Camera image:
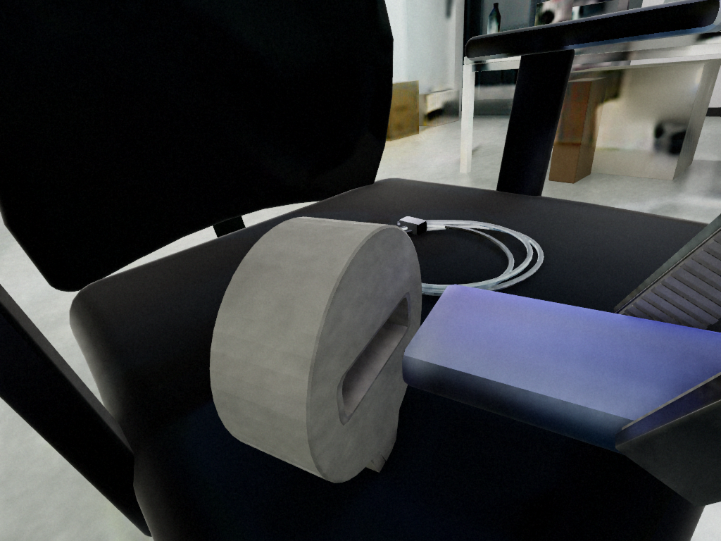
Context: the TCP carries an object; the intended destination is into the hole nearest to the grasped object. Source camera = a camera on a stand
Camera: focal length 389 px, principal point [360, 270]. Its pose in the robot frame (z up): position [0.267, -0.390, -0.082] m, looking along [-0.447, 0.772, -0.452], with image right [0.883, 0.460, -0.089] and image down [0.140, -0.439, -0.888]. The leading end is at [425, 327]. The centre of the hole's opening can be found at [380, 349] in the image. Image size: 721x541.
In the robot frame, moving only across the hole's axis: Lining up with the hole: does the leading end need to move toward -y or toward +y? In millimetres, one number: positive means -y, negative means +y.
16.5
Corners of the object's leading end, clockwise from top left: [447, 282], [446, 307], [399, 383], [398, 353]
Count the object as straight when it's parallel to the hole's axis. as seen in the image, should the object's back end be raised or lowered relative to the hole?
it should be raised.
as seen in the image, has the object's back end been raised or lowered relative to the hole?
it's been lowered.
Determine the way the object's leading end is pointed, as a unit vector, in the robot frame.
[-1.00, 0.02, 0.02]
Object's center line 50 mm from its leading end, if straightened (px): [559, 355]
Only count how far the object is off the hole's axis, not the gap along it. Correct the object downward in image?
Yes
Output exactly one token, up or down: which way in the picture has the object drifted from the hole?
up
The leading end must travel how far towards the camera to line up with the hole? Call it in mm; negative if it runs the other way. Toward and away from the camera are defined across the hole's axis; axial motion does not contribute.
10.5
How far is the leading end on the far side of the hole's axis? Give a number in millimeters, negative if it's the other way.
10.5
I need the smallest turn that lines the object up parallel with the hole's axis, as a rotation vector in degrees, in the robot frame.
[0, -1, 1]
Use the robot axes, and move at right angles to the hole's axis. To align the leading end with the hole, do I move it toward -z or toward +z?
-z
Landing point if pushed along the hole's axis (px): [396, 320]
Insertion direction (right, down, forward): [-0.88, -0.14, 0.45]
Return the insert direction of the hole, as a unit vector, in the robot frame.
[-1.00, 0.00, 0.00]
